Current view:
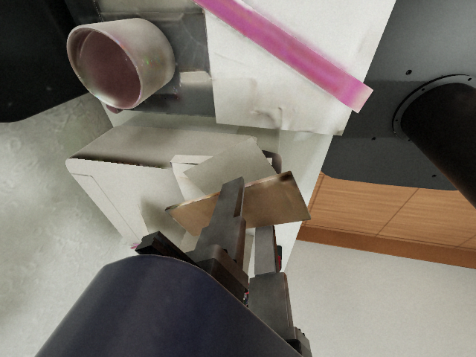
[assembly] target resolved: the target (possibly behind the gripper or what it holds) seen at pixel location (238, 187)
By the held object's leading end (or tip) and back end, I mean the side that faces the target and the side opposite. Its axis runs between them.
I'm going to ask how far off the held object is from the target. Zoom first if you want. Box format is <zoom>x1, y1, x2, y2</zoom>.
<zoom>140, 20, 380, 260</zoom>
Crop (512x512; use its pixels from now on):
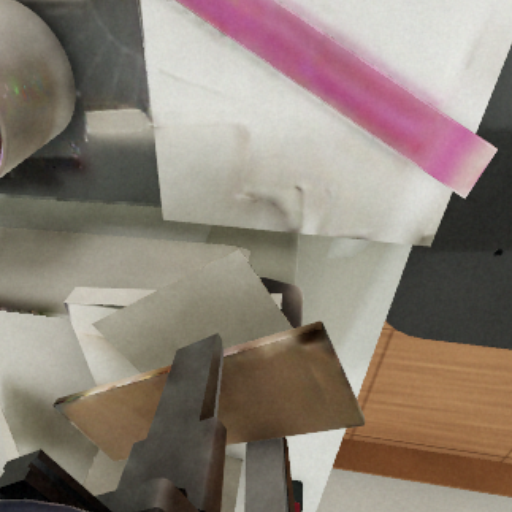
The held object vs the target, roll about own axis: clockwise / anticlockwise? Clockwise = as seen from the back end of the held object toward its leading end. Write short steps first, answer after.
Across its leading end, its midline runs from (87, 429) to (344, 371)
Matched to the target, that would run from (95, 436) to (338, 360)
So it's rolled about 5° clockwise
So: Clockwise
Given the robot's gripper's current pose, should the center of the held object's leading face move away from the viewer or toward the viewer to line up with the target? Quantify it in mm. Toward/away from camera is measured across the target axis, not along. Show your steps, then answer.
Leading end at (194, 405), target at (211, 356)
Gap along the axis ≈ 42.9 mm
Pushed straight on, it lands at (212, 343)
Its miss has a component of 12.6 px toward the viewer
Scale that way ≈ 1.26 px/mm
Offset = 12.6 / 1.26 = 10.0 mm
So: 10.0 mm away
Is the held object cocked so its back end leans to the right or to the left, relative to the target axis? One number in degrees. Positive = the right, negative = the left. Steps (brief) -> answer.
Leading end at (194, 405)
10 mm back along its center line: (189, 421)
If it were straight, that would be at (190, 422)
The difference has a component of 0.5 px to the left
At about 2.22 px/mm, that's 0.5 / 2.22 = 0.2 mm
Its back end leans asin(0.2 / 10) = 1° that way, so its leading end points to the right
So: -1
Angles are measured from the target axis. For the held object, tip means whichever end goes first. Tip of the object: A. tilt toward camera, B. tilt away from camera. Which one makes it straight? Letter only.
A
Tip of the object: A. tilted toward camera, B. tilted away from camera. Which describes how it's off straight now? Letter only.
B
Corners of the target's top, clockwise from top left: (90, 324), (239, 248), (333, 389), (193, 425)
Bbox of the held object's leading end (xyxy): [55, 319, 364, 458]
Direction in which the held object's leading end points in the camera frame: [0.20, -0.61, 0.76]
